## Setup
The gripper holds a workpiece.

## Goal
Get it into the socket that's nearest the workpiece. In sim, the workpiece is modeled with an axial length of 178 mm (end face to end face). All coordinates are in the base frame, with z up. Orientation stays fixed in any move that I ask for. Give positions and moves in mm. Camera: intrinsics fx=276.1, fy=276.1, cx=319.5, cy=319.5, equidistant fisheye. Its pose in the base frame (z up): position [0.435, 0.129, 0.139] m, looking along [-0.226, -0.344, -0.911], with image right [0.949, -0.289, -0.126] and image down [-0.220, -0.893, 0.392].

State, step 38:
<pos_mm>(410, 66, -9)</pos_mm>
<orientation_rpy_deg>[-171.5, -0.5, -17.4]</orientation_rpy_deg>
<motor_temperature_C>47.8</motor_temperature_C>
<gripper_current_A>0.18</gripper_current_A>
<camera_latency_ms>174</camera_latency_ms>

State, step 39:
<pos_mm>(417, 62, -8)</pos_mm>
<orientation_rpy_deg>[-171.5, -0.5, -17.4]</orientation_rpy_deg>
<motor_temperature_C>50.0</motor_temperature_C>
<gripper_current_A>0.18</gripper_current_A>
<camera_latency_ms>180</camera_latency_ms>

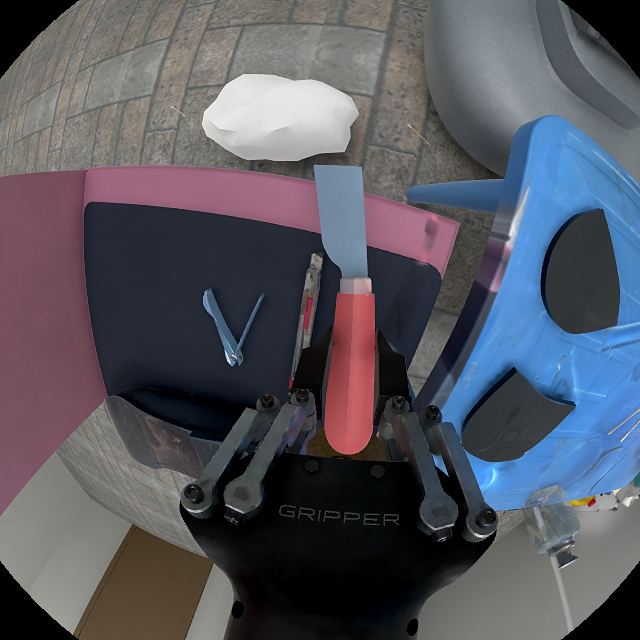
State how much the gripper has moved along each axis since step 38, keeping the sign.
(7, -4, 1)
